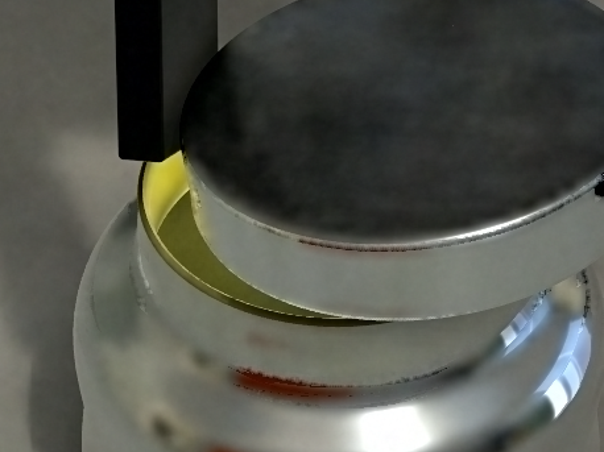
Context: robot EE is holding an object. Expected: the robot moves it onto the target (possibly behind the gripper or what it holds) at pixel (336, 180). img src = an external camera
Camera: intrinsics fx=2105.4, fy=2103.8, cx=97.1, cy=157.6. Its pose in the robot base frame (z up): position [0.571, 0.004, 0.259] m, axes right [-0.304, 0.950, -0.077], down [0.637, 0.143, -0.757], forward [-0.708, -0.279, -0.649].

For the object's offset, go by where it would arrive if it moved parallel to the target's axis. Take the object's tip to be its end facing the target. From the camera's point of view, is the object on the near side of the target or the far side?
The near side.

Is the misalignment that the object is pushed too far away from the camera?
No

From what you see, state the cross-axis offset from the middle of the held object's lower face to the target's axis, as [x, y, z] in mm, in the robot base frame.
[-4.4, -12.8, 0.0]

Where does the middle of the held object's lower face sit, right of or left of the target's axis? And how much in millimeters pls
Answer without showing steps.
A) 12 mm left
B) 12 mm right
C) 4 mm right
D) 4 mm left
B

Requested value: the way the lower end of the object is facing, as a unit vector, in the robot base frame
[0.04, 0.13, -0.99]

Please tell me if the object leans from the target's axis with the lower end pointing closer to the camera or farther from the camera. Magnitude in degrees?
Closer, 4°

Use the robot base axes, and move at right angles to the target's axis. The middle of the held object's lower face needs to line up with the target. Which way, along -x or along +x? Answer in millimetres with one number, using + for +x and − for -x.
-4

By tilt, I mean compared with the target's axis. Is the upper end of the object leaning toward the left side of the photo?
Yes

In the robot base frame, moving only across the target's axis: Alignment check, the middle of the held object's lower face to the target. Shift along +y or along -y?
-y
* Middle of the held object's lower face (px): (419, 168)
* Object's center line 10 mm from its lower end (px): (411, 110)
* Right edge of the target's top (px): (541, 183)
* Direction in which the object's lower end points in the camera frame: [0.19, 0.79, 0.58]
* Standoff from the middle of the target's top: 8 mm
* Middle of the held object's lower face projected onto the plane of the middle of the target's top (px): (417, 213)
